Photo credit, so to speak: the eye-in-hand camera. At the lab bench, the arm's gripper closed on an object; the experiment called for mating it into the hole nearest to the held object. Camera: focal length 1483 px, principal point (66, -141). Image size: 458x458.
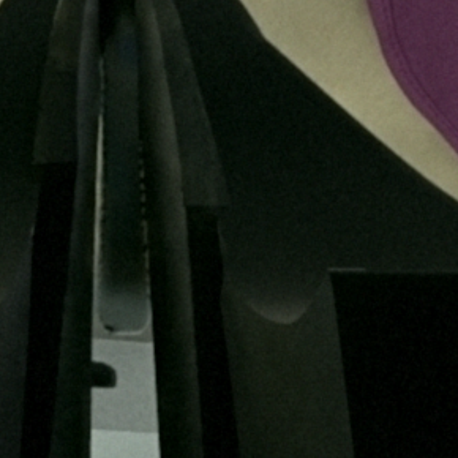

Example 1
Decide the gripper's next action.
Tilt the object's tail end 17 deg right, pivoting on its leading end. Shift the object 3.0 mm left and 3.2 mm down in the image. Then push it straight in.
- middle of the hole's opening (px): (83, 373)
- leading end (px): (124, 331)
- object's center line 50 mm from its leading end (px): (124, 222)
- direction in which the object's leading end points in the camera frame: [0.03, 0.56, 0.83]
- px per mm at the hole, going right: 5.6
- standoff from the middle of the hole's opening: 13.8 mm
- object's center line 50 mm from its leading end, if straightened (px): (231, 224)
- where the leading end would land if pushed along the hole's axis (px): (100, 355)
